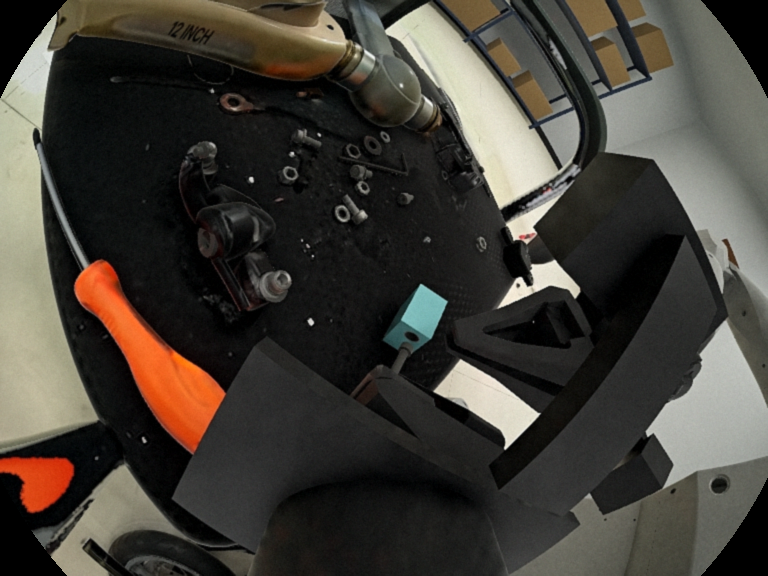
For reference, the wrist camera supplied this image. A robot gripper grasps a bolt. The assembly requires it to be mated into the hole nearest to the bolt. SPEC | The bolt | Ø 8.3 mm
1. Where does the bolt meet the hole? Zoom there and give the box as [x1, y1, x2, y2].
[350, 300, 450, 400]
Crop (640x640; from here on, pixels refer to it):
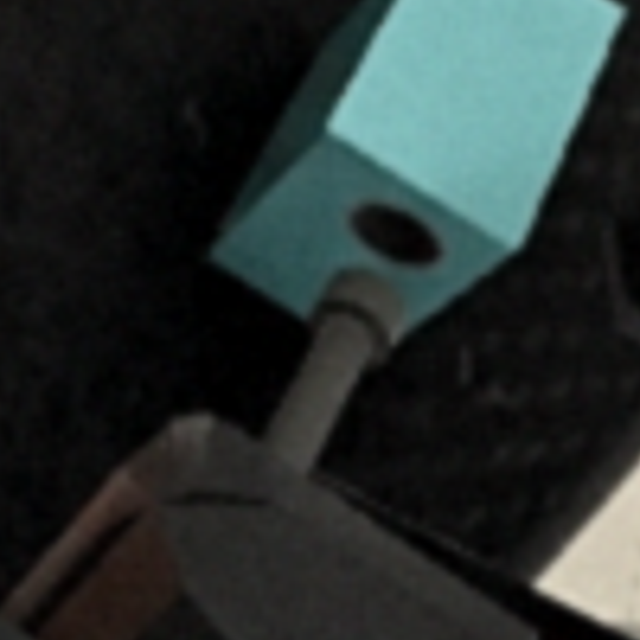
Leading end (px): (369, 295)
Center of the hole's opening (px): (395, 235)
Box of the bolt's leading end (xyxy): [328, 262, 410, 328]
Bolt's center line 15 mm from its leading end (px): (307, 410)
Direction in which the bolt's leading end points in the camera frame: [0.41, -0.53, 0.74]
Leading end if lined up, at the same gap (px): (360, 303)
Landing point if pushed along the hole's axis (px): (403, 227)
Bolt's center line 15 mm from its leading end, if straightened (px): (301, 428)
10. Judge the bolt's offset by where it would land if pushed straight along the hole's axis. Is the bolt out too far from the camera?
No
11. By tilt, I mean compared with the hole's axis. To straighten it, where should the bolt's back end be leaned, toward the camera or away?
It should be leaned away from the camera.
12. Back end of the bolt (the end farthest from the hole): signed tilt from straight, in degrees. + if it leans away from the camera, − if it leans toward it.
-12°
